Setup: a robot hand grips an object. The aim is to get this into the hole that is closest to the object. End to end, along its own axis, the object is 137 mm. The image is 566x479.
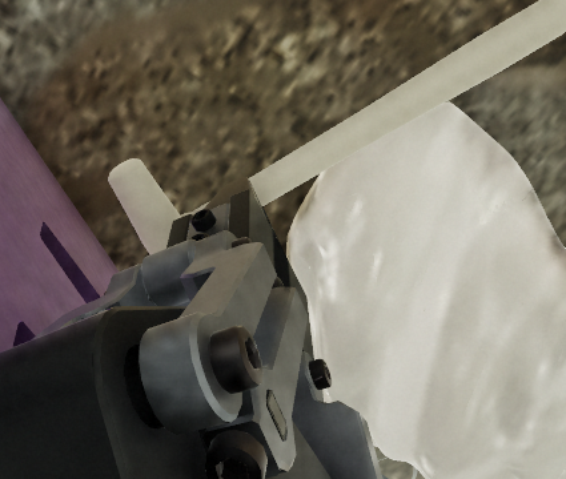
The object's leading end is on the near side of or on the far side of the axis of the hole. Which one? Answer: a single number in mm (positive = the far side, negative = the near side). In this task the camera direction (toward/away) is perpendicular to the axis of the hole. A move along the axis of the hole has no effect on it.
-0.8
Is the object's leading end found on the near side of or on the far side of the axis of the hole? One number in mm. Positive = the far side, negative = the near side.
-0.8
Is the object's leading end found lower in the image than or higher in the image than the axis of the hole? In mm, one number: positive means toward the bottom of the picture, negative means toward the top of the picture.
-3.2
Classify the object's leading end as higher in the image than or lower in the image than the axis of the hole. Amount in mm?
Higher, 3.2 mm
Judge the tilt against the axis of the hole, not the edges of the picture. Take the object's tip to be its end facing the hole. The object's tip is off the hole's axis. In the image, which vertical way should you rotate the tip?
Up
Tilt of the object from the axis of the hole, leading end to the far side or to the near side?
Near side
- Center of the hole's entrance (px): (92, 299)
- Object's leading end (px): (150, 255)
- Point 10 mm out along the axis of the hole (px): (121, 283)
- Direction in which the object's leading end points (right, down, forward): [-0.85, 0.51, 0.10]
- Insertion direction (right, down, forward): [-0.87, 0.47, 0.17]
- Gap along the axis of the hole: 21.9 mm
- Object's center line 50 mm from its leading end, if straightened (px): (306, 171)
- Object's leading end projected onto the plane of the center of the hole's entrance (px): (87, 289)
